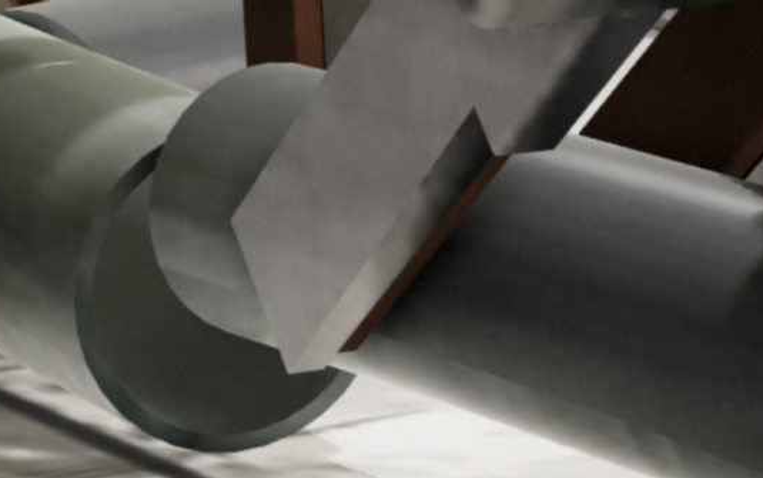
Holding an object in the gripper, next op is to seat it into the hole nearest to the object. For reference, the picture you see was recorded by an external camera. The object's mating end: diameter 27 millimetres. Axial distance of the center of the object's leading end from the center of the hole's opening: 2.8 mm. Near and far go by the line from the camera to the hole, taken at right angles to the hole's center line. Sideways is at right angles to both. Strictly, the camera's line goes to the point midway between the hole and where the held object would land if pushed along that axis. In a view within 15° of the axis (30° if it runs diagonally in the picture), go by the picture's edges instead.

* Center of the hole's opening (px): (231, 287)
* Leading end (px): (271, 200)
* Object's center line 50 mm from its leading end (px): (543, 287)
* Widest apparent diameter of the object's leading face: 277 px
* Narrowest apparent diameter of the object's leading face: 236 px
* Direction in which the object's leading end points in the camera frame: [-0.51, -0.21, 0.83]
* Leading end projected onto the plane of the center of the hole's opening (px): (260, 194)
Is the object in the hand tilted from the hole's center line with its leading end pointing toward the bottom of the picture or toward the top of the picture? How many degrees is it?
Down, 4°
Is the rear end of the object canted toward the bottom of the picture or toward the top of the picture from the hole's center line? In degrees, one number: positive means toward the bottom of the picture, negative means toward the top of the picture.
-4
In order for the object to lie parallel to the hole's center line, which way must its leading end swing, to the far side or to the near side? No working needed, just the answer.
Far side
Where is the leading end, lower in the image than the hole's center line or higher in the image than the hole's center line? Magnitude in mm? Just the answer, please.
Higher, 9.3 mm
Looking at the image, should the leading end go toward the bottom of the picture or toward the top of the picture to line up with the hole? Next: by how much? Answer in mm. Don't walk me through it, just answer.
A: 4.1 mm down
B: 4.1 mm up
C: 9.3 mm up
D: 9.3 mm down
D
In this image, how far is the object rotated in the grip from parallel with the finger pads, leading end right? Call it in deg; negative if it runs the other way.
0
